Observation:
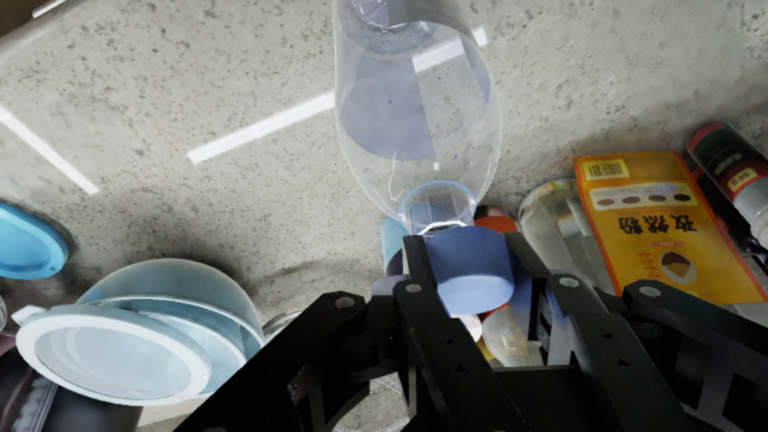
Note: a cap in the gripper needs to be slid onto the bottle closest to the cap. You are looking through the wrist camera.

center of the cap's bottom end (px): (463, 250)
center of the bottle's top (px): (444, 243)
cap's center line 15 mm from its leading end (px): (468, 287)
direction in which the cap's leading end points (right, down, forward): [-0.03, -0.79, 0.61]
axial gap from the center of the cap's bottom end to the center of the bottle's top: 4.7 mm
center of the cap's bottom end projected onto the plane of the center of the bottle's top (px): (460, 240)
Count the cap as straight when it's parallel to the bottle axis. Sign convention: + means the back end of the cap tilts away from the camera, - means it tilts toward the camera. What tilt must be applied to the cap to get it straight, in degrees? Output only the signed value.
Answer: -7
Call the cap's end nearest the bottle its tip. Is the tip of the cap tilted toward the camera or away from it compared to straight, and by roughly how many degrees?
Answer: Toward the camera, 7°
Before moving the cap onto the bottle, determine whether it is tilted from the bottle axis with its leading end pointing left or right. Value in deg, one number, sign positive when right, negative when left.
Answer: 4
